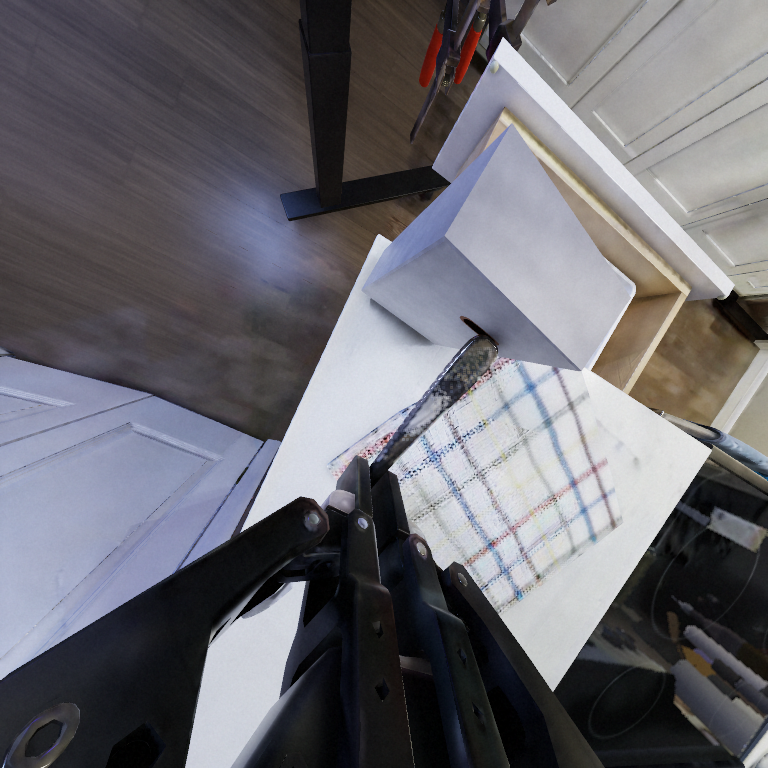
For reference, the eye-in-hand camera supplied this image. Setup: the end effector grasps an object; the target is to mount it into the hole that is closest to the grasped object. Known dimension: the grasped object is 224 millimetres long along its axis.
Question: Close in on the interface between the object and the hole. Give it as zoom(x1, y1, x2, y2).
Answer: zoom(340, 270, 570, 500)
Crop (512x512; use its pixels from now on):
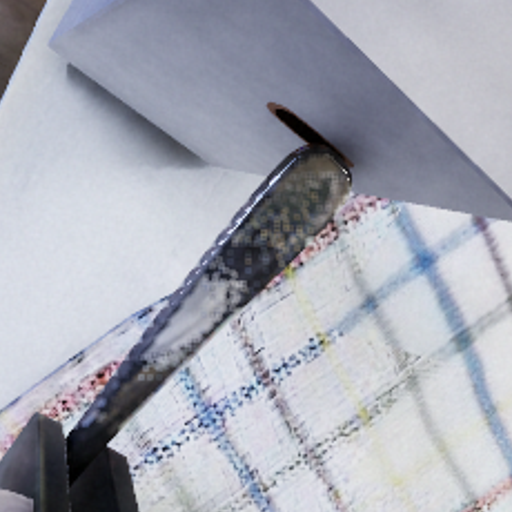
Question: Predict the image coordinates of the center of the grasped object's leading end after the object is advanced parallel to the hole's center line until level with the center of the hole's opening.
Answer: (341,152)
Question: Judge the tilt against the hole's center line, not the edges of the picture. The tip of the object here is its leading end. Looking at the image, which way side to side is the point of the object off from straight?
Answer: Right
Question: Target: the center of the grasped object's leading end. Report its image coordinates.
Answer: (338,156)
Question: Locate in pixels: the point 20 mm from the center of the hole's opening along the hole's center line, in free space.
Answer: (260,215)
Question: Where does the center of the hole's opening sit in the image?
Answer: (310,136)
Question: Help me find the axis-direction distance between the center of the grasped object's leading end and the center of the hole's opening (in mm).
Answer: 0.9 mm
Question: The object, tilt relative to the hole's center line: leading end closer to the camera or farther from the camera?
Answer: closer
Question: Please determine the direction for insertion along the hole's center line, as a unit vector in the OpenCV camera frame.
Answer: [0.52, -0.85, -0.07]
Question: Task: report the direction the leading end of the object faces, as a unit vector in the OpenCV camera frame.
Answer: [0.63, -0.76, -0.18]
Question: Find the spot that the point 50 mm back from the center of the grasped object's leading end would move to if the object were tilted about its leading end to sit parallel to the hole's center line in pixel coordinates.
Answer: (213,353)
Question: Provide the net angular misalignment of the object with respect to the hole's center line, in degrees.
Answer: 10.4°
